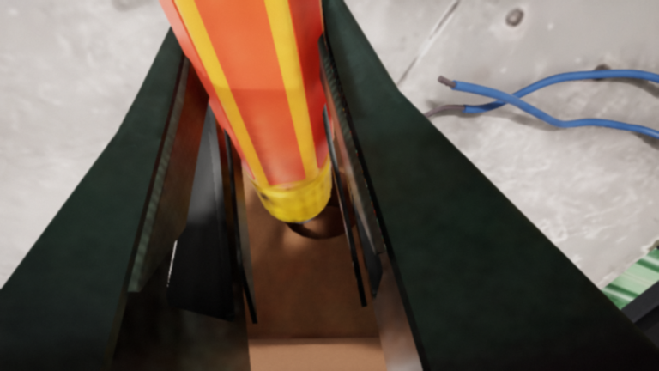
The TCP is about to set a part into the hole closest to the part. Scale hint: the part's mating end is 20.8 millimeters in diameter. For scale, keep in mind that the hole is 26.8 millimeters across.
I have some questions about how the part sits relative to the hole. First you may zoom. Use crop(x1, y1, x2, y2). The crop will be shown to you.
crop(100, 0, 470, 370)
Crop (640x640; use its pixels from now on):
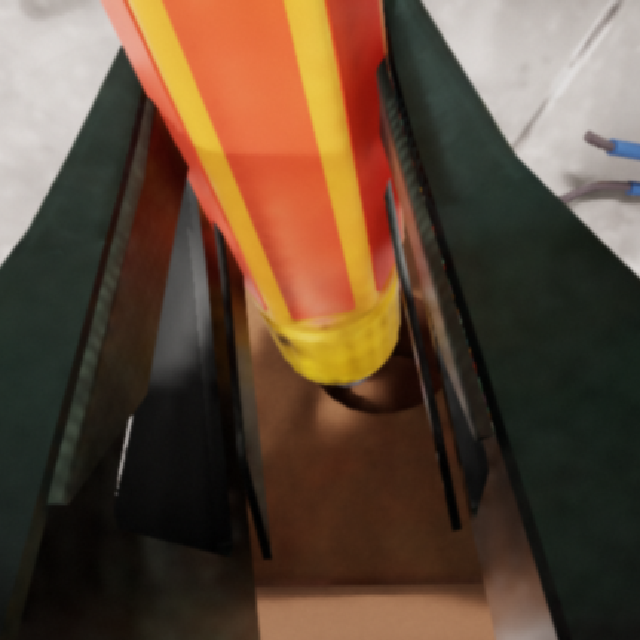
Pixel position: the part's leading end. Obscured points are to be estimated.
(349, 362)
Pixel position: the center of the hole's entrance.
(383, 349)
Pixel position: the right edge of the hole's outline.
(456, 340)
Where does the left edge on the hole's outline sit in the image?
(310, 359)
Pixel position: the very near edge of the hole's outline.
(393, 413)
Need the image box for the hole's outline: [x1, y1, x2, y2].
[311, 292, 455, 413]
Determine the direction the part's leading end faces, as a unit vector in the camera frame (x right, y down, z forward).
[0.07, 0.44, 0.89]
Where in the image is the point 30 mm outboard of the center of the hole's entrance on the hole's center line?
(372, 238)
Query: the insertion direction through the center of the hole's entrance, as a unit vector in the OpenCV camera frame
[0.04, 0.60, 0.80]
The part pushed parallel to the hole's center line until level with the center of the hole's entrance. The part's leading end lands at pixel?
(349, 365)
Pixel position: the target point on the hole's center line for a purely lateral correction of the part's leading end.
(383, 346)
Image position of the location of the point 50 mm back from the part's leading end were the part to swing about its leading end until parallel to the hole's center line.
(313, 148)
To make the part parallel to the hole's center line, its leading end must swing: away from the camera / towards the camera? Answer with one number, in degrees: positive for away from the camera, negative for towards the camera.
-10
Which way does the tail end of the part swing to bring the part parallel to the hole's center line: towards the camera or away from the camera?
Away
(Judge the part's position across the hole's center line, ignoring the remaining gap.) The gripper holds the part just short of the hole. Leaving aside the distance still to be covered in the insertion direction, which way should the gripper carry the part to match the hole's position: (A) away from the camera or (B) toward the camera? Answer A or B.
A
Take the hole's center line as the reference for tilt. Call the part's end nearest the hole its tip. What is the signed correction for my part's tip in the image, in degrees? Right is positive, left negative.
-3°
